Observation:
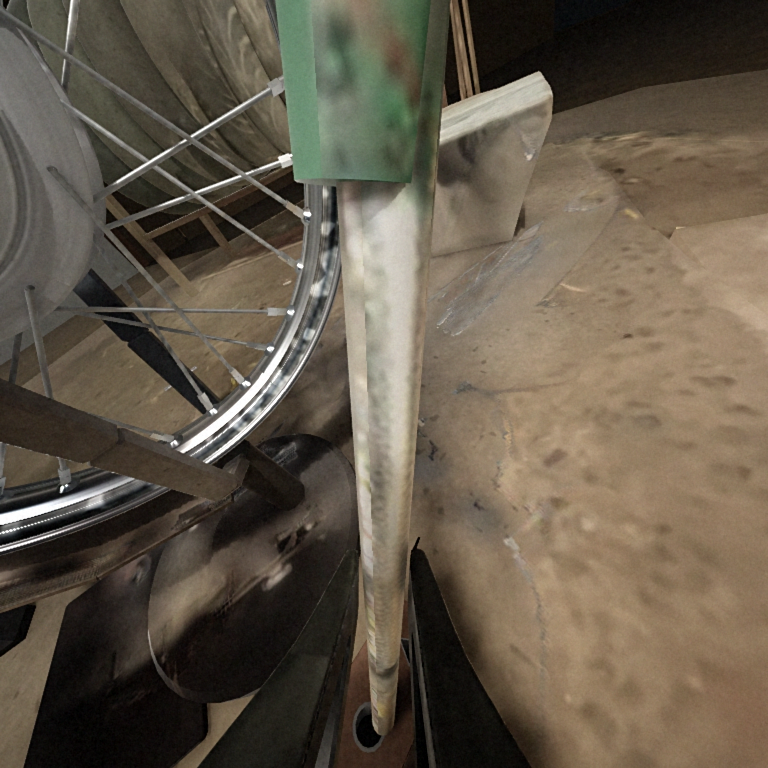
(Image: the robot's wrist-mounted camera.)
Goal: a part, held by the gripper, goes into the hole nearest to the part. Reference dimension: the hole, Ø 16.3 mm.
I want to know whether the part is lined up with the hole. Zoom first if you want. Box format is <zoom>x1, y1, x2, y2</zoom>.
<zoom>350, 668, 450, 768</zoom>
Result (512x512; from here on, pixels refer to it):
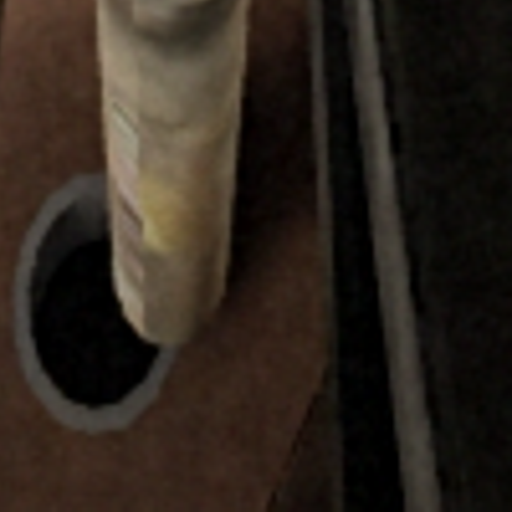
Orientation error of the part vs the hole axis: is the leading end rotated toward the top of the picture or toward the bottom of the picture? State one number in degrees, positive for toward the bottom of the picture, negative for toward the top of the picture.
1
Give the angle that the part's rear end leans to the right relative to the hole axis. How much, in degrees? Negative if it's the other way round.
0
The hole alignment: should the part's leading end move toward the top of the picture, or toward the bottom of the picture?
Down
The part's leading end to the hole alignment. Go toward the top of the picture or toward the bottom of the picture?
Down
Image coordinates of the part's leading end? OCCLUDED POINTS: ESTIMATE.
(170, 258)
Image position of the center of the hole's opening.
(98, 296)
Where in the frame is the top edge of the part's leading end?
(170, 174)
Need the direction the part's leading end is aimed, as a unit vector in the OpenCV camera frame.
[-0.01, 0.86, 0.51]
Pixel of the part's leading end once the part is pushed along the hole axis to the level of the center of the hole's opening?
(170, 261)
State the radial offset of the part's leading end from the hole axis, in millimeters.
9 mm
